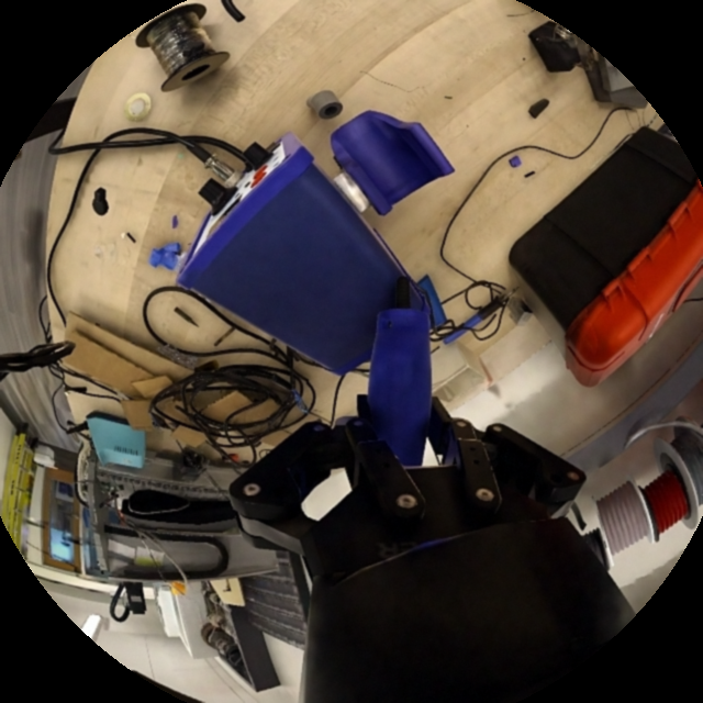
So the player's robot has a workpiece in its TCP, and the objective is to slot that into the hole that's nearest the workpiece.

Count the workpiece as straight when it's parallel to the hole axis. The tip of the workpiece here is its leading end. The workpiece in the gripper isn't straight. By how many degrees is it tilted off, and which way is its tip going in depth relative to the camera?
21°, tip away from the camera
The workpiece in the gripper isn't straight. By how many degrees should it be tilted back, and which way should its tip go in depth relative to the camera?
21°, tip toward the camera
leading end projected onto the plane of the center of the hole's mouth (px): (322, 119)
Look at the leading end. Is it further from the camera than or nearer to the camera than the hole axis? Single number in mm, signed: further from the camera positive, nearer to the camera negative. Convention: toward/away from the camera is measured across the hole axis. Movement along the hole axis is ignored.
4.4
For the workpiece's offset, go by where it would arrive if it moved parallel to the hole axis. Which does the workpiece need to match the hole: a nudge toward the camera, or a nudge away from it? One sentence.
It needs a nudge toward the camera.
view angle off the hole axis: 49°
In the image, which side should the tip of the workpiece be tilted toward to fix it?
Left
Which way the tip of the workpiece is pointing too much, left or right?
It points too much to the right.
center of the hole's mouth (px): (330, 110)
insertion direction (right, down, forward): [-0.39, -0.91, -0.13]
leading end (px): (403, 277)
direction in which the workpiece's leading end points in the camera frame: [0.06, -0.99, 0.08]
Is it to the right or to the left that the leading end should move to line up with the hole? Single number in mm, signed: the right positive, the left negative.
8.4
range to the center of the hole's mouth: 21.5 cm
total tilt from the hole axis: 29°
